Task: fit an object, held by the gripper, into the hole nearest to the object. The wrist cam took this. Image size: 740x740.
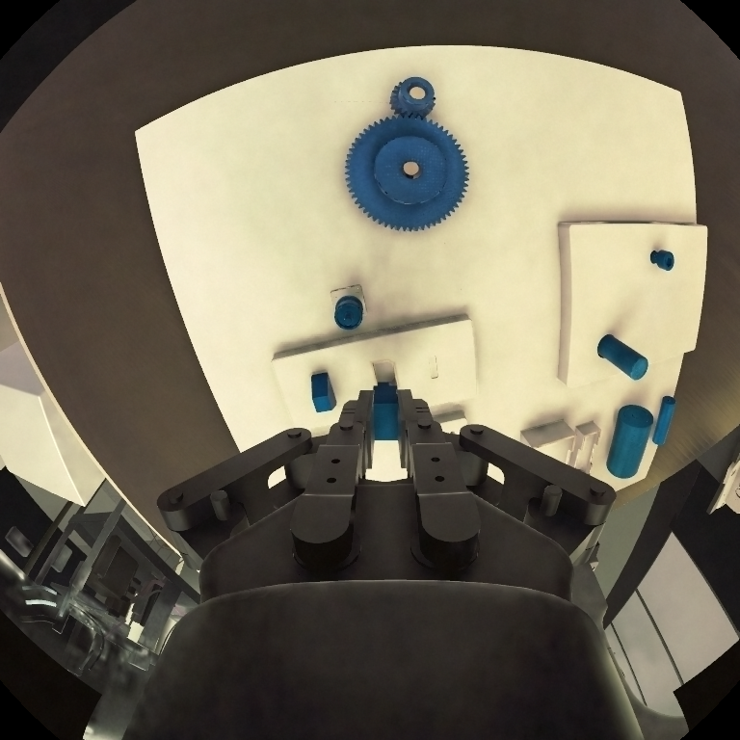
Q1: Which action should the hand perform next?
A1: Swing the object's back end 4° right, pivoting on its leading end. Turn it 10° counterclockwise, as seen from its back end. Move the object 1.9 mm right and 2.3 mm towards the camera. Then push it straight in.
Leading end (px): [385, 395]
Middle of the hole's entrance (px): [385, 376]
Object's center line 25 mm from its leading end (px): [386, 422]
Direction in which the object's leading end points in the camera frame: [0.03, -0.42, 0.91]
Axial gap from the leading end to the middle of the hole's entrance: 17.3 mm
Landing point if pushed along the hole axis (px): [382, 380]
